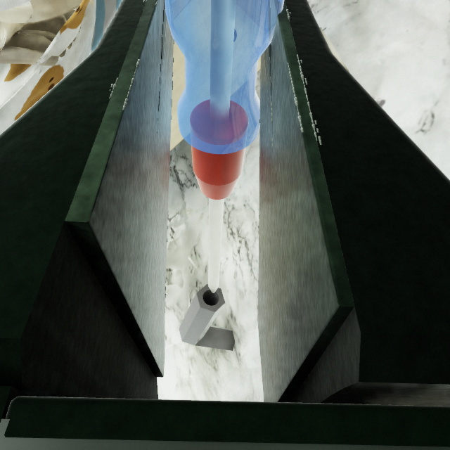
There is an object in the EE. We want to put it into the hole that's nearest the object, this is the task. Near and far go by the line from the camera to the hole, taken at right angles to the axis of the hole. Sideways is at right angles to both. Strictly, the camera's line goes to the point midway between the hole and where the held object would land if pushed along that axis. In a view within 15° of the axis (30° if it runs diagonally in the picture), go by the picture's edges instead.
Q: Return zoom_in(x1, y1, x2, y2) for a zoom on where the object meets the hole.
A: zoom_in(170, 240, 270, 340)
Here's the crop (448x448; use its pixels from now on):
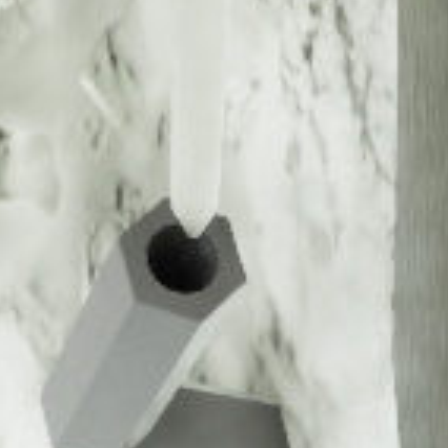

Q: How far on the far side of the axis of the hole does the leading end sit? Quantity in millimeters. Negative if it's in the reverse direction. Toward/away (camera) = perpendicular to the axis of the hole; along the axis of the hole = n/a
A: -0.5

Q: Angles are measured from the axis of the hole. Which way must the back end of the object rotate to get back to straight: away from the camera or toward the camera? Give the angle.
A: Away from the camera, 8°
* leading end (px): (193, 232)
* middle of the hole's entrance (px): (182, 258)
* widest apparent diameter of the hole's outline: 75 px
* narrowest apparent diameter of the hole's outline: 67 px
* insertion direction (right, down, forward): [-0.26, 0.55, 0.80]
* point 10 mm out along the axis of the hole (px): (204, 219)
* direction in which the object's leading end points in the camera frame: [-0.04, 0.52, 0.85]
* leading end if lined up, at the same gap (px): (198, 230)
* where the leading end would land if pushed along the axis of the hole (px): (177, 260)
